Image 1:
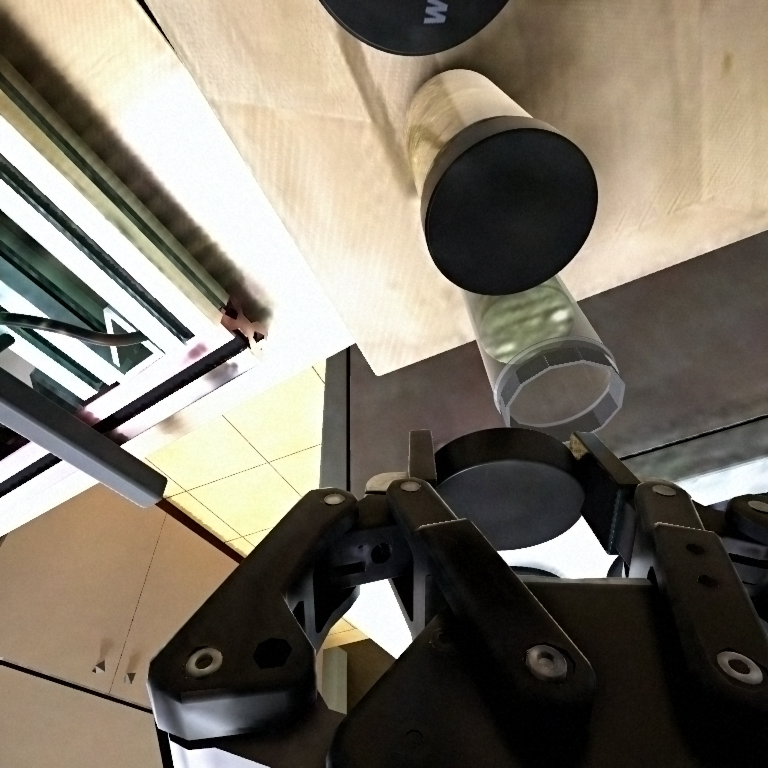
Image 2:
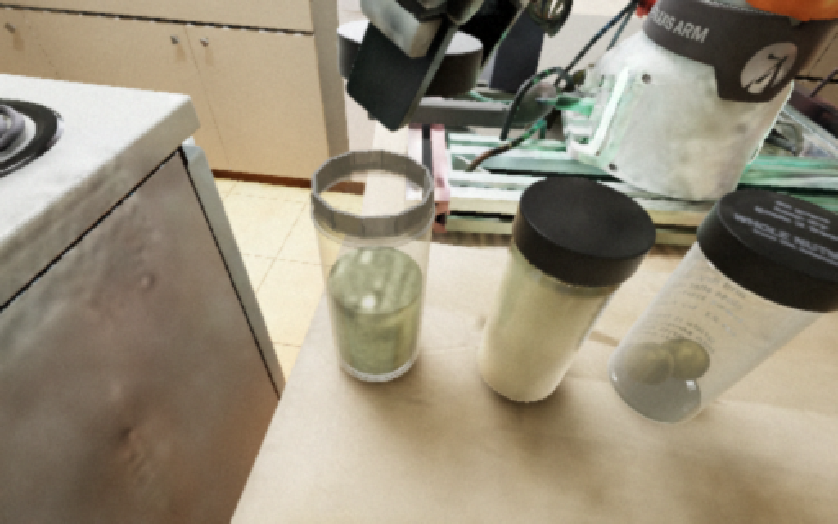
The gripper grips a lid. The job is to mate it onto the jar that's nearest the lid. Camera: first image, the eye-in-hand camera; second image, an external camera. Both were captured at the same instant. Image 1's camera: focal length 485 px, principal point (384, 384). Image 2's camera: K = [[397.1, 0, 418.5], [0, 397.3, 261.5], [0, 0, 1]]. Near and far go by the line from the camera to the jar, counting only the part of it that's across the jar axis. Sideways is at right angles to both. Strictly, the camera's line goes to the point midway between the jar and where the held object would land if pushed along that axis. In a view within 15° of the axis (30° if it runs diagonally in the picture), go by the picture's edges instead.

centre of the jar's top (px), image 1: (564, 406)
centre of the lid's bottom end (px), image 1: (498, 478)
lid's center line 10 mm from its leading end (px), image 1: (502, 503)
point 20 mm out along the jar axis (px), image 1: (583, 447)
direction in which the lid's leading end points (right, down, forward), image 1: [0.04, -0.67, 0.74]
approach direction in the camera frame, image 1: [-0.05, -0.66, 0.75]
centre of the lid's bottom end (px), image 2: (408, 74)
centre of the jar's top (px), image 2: (373, 180)
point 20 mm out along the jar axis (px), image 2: (372, 127)
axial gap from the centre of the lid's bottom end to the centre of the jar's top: 27.0 mm
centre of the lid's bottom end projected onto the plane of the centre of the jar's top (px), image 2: (405, 142)
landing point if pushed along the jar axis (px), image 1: (481, 420)
